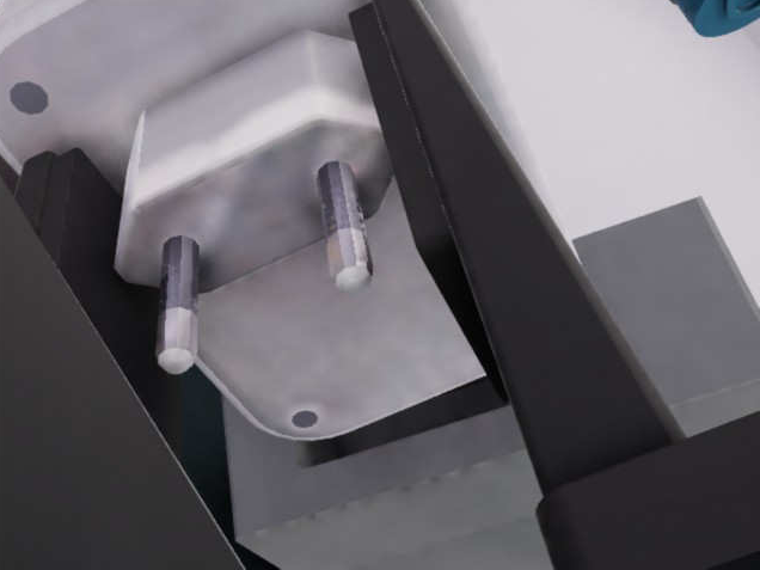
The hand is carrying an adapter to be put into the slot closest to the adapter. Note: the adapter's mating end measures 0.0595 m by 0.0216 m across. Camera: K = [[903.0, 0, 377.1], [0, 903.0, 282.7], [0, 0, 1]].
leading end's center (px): (429, 355)
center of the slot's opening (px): (420, 382)
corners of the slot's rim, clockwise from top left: (284, 380), (540, 295), (572, 385), (297, 471)
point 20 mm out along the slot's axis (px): (392, 340)
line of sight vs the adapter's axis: 45°
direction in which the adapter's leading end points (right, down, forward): [0.42, 0.65, 0.64]
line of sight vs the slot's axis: 29°
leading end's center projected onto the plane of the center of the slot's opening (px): (471, 426)
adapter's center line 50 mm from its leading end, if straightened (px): (329, 187)
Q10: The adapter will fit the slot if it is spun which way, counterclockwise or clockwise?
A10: clockwise
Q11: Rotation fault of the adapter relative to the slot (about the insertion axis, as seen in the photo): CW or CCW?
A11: CCW
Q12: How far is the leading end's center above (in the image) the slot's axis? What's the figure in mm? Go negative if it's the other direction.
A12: -11
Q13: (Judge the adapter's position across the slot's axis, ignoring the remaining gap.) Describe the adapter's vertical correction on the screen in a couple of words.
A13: Move it up
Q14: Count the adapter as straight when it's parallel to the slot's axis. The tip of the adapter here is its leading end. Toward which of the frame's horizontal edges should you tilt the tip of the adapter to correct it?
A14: Toward the top edge
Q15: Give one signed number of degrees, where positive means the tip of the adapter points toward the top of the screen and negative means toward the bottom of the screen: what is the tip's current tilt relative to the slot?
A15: -12
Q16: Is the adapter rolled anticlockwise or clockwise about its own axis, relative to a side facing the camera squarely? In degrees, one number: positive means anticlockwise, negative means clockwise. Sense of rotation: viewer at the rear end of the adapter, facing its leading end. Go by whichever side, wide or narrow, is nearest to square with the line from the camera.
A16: -14
